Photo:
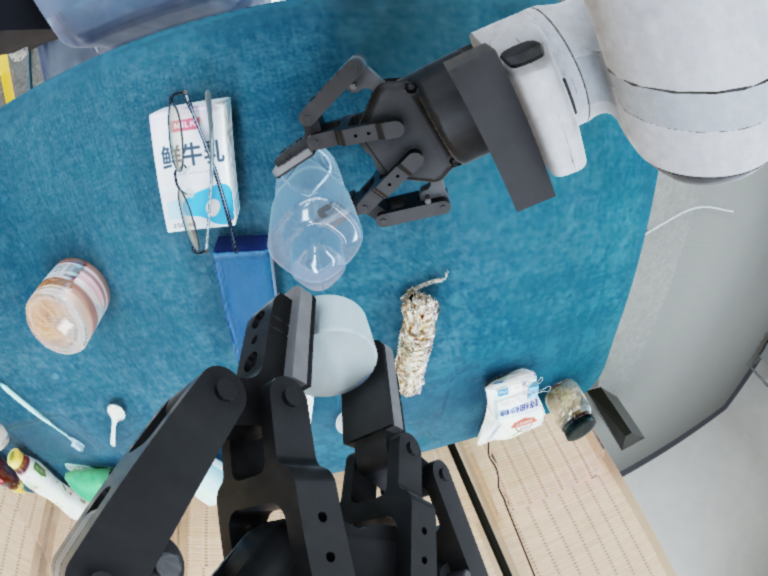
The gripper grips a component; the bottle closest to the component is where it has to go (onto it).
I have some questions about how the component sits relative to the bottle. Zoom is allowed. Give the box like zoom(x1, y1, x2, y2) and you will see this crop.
zoom(160, 130, 430, 400)
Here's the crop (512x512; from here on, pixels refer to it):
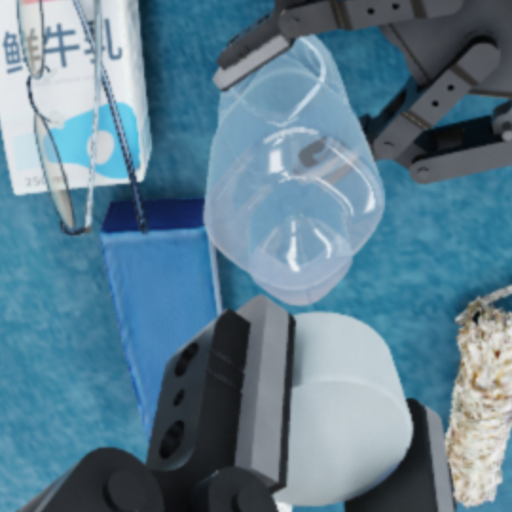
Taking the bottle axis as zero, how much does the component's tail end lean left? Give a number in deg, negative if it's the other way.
-1
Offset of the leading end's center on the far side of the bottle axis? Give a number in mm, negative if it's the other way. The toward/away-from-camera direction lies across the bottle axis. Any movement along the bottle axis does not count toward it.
-7.5
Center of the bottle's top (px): (301, 262)
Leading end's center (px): (310, 382)
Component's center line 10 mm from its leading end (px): (316, 417)
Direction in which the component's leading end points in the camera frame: [-0.24, -0.57, 0.79]
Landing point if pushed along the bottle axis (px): (290, 239)
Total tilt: 1 degree
